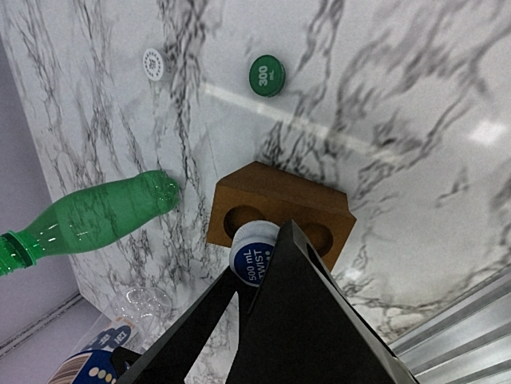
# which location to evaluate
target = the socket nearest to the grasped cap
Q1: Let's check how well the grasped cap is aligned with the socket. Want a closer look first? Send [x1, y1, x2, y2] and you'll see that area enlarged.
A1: [190, 150, 330, 290]
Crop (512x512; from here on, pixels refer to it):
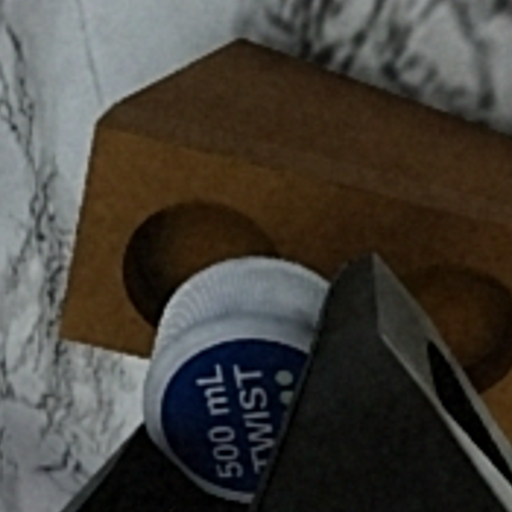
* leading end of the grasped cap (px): (258, 347)
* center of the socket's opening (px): (201, 275)
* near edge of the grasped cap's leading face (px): (274, 257)
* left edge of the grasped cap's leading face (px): (159, 330)
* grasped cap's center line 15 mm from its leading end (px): (254, 417)
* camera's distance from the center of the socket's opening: 13.2 cm
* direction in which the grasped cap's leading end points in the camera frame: [0.06, -0.33, 0.94]
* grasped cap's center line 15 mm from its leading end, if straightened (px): (254, 417)
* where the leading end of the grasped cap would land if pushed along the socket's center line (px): (264, 253)
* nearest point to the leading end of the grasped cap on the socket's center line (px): (177, 374)

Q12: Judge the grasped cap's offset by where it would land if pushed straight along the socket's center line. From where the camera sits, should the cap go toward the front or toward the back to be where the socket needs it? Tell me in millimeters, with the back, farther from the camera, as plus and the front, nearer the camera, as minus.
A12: +7.2 mm

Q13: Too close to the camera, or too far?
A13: Too close.
